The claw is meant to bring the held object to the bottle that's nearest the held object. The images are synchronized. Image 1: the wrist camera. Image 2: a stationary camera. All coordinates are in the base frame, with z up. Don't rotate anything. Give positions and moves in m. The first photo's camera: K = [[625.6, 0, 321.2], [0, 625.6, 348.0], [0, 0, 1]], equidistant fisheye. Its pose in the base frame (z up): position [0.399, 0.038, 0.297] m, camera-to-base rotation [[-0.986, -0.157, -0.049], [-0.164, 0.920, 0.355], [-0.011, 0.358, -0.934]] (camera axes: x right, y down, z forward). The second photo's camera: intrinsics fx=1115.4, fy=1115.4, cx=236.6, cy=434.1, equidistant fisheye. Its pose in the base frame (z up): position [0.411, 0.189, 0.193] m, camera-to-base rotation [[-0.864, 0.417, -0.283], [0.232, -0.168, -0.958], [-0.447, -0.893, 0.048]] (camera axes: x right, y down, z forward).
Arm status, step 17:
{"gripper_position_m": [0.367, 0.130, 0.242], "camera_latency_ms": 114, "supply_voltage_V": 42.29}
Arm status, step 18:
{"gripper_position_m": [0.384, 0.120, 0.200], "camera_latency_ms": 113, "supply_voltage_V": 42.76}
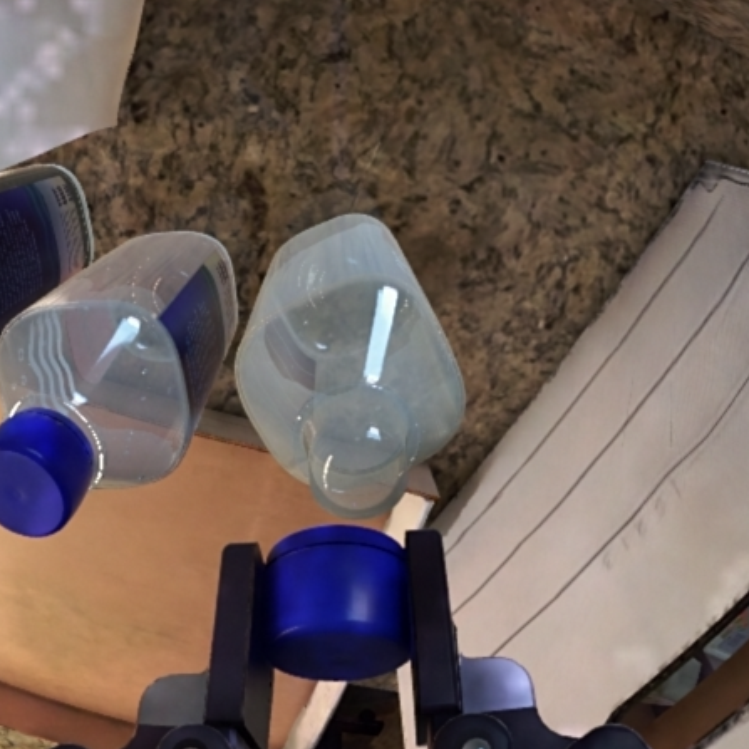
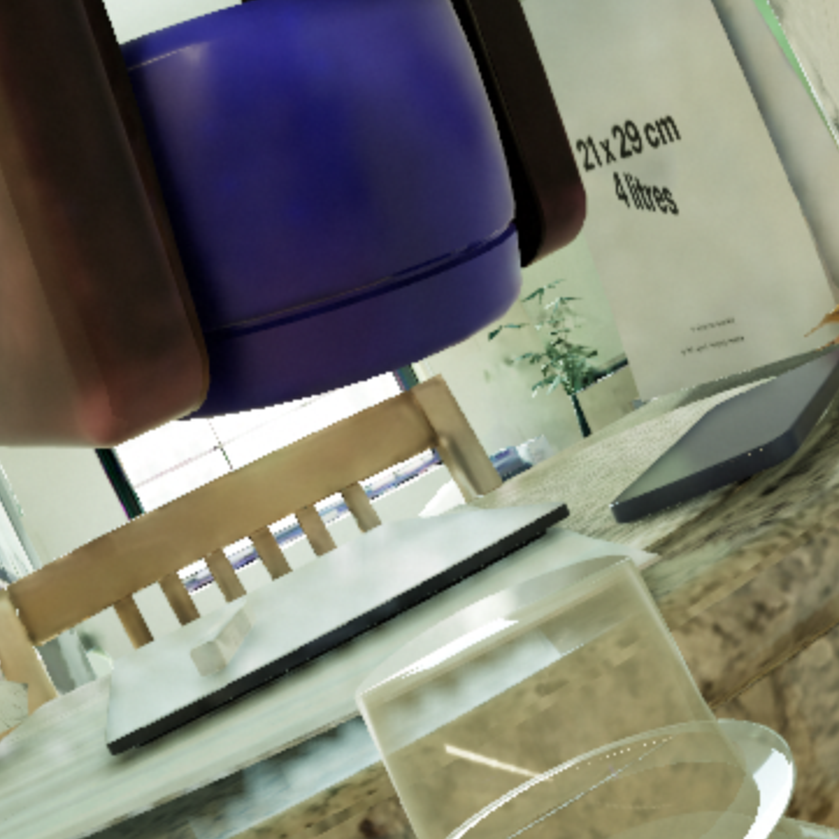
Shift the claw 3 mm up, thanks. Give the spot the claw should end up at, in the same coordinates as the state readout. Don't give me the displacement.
[0.384, 0.120, 0.203]
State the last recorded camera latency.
113 ms
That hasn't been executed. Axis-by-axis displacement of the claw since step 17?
[0.017, -0.010, -0.042]
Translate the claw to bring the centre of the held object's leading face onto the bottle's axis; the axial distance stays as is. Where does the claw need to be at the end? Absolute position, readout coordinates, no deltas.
[0.380, 0.115, 0.200]
